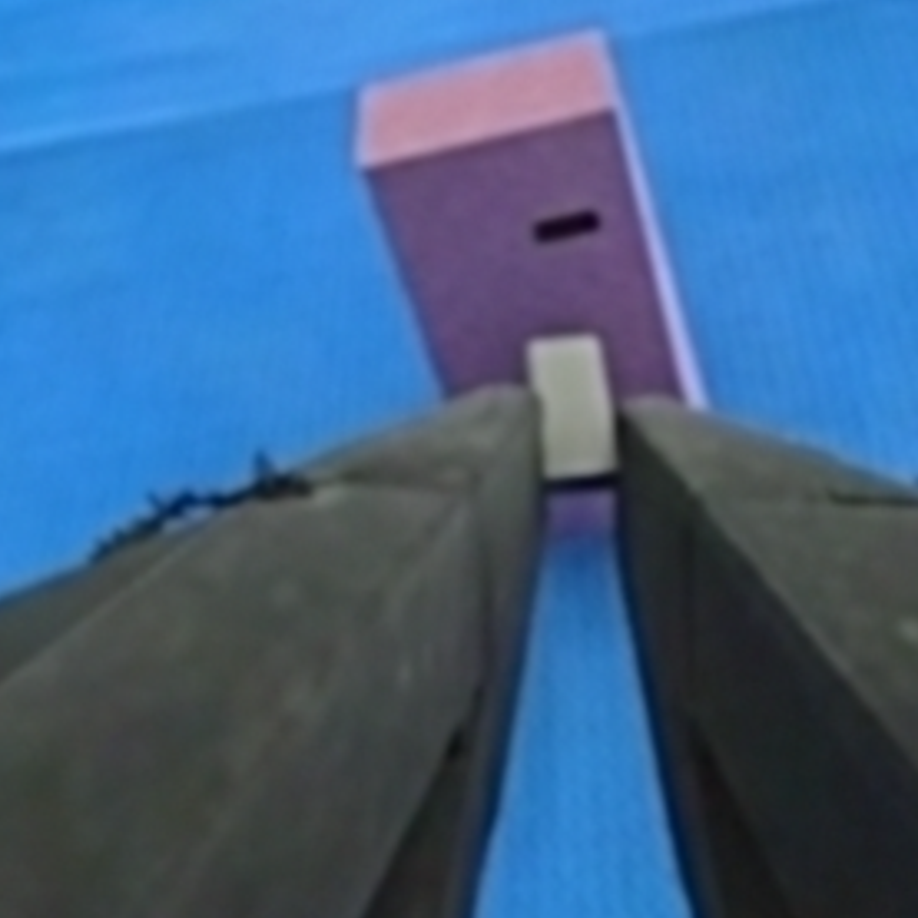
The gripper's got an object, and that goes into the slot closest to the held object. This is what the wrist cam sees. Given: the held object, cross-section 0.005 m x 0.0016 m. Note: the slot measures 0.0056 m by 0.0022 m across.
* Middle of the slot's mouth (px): (565, 227)
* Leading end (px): (561, 348)
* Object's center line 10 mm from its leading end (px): (577, 448)
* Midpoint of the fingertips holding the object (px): (578, 464)
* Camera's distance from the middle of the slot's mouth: 11.9 cm
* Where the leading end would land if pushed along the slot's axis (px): (540, 186)
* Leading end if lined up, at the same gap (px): (591, 392)
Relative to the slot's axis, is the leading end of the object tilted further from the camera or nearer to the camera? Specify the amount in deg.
0 degrees
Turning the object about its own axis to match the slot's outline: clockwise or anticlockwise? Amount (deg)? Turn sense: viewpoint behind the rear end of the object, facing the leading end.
Anticlockwise, 11 degrees
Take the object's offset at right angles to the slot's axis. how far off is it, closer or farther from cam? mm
closer, 4.5 mm
